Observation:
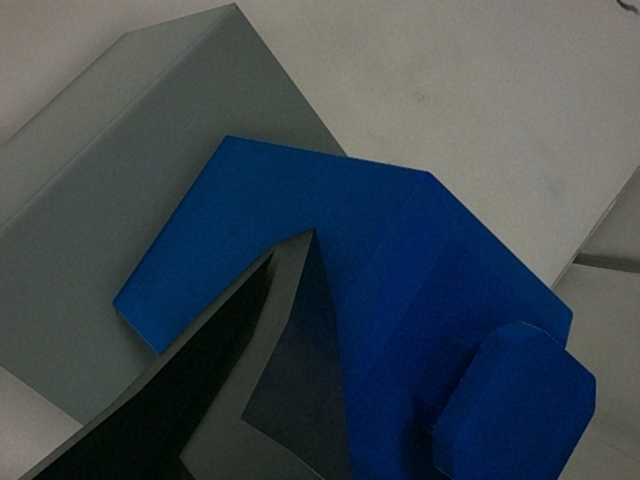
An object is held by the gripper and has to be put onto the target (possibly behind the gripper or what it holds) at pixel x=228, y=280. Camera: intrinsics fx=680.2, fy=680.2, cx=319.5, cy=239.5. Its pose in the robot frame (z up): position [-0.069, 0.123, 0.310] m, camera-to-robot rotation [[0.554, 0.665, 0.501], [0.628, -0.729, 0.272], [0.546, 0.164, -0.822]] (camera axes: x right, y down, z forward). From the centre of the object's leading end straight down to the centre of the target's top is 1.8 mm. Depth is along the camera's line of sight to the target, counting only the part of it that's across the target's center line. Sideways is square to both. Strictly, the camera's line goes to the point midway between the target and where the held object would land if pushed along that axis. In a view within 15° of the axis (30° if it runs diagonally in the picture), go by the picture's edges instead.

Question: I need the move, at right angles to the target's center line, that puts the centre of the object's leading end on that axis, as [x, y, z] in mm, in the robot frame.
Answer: [0.4, -4.6, 0.0]
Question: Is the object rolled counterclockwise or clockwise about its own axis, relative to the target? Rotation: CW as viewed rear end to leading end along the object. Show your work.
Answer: Across its leading end, its midline runs from (189, 348) to (295, 187)
Matched to the target, that would run from (175, 339) to (306, 198)
So it's rolled about 11° counterclockwise
Answer: counterclockwise
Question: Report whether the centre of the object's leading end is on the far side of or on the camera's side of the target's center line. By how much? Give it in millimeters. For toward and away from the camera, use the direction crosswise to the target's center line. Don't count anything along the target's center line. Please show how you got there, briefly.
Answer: Leading end at (243, 266), target at (228, 280)
Gap along the axis ≈ 1.8 mm
Pushed straight on, it lands at (240, 265)
Its miss has a component of 4.2 px away from the camera
Scale that way ≈ 3.67 px/mm
Offset = 4.2 / 3.67 = 1.1 mm
Answer: 1.1 mm to the far side
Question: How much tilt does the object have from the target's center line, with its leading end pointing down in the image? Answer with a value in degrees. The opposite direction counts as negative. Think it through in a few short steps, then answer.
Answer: Leading end at (243, 266)
50 mm back along its center line: (362, 333)
If it were straight, that would be at (370, 321)
The difference has a component of 14.1 px down in the image
At about 5.65 px/mm, that's 14.1 / 5.65 = 2.5 mm
Its rear end leans asin(2.5 / 50) = 3° that way, so its leading end points up in the image
Answer: -3
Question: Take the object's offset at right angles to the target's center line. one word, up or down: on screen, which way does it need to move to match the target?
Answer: down
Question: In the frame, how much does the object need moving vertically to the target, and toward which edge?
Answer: 4.5 mm, toward the bottom edge
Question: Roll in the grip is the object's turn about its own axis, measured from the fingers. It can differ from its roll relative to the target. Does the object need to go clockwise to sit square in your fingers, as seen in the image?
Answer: Yes
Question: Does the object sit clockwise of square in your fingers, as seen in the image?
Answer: No
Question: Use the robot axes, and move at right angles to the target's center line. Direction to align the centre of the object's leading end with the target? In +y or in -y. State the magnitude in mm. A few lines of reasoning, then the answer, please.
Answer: Move down in the image ≈ 4.5 mm, along [0.32, -0.95, 0.00]
Move away from the camera ≈ -1.1 mm, along [0.95, 0.32, 0.00]
y: 4.5 × -0.95 + -1.1 × 0.32 = -4.6 mm
Answer: 4.6 mm -y
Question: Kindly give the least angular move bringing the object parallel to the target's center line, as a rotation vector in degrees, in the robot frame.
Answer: [-3, 0, 0]
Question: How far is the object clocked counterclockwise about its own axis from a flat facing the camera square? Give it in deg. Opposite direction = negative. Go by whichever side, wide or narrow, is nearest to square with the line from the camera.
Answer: -4
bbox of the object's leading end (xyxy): [109, 132, 354, 386]
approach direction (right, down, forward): [-0.55, -0.16, 0.82]
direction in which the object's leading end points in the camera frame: [-0.52, -0.20, 0.83]
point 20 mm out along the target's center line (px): (268, 300)
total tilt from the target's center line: 3°
